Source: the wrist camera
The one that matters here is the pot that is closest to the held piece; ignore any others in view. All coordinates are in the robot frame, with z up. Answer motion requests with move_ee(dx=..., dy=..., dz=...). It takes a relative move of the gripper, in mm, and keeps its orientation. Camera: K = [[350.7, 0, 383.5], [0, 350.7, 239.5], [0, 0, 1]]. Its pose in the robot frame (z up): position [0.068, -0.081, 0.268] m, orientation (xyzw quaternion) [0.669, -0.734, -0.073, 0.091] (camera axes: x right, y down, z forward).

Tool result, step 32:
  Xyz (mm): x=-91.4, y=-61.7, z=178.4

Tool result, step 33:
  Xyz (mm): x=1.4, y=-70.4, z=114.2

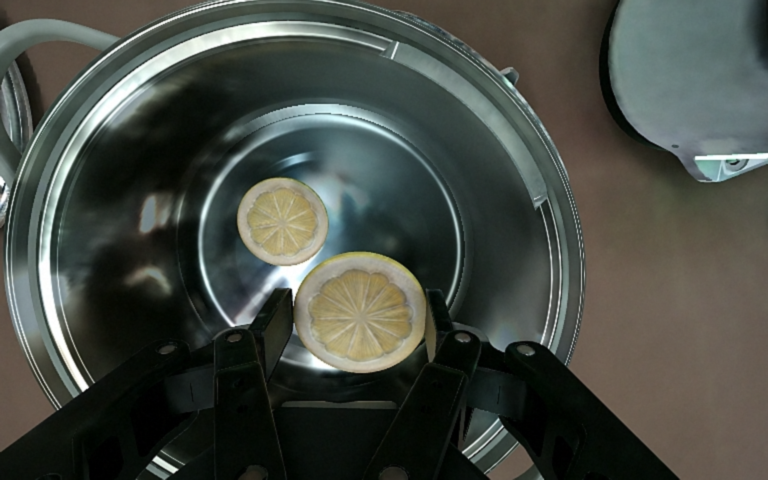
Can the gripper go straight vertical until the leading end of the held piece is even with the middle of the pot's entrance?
move_ee(dx=0.0, dy=0.0, dz=-3.1)
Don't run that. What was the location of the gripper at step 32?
x=-91.4, y=-61.7, z=178.4
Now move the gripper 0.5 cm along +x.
move_ee(dx=5.0, dy=0.0, dz=0.0)
